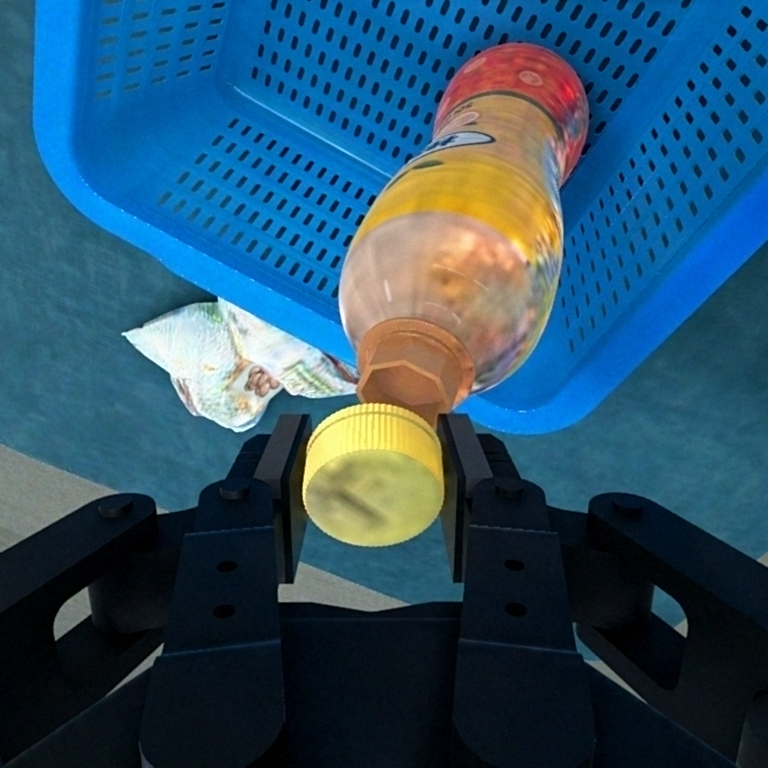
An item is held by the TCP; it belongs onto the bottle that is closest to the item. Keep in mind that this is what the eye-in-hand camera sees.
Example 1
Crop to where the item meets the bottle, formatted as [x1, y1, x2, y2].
[270, 270, 530, 530]
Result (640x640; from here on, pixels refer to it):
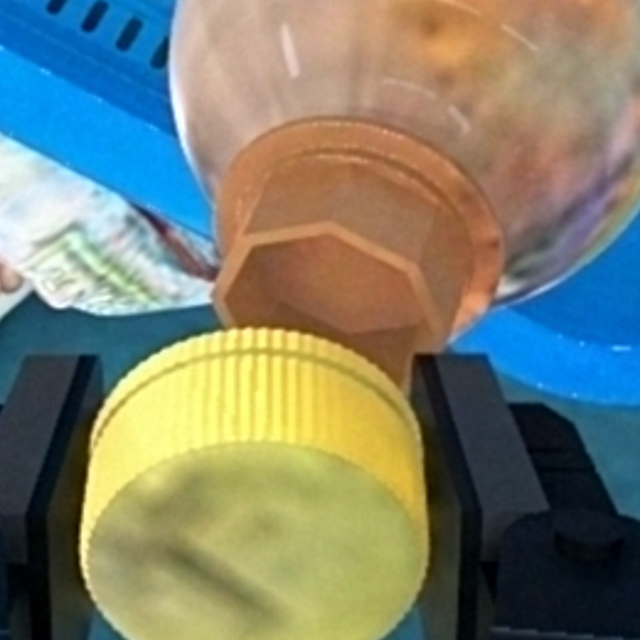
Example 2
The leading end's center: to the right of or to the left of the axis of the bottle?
left
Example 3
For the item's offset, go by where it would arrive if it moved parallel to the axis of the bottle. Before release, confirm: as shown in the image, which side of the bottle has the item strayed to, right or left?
Left
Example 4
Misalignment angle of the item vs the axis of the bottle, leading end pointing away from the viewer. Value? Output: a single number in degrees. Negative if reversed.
9
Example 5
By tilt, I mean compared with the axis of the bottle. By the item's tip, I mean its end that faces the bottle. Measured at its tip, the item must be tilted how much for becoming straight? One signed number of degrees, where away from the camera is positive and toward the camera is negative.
-9°
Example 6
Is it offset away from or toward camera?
Toward
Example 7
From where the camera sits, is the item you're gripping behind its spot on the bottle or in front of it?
In front
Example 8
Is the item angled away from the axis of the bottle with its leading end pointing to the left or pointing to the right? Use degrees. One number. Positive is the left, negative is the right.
14
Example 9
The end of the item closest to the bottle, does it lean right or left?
It leans left.
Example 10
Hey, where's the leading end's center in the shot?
(256, 459)
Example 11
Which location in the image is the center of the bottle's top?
(326, 318)
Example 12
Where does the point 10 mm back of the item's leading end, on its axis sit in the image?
(256, 536)
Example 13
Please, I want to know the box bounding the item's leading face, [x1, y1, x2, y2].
[90, 327, 422, 577]
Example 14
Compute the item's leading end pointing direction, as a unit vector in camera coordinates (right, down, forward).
[-0.01, -0.58, 0.82]
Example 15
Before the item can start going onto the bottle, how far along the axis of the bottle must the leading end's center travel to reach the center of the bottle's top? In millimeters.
22.3 mm
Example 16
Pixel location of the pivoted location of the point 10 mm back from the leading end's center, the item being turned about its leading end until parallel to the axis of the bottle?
(225, 541)
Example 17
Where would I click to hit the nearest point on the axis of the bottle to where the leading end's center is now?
(268, 474)
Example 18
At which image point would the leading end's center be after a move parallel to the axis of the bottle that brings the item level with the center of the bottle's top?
(316, 303)
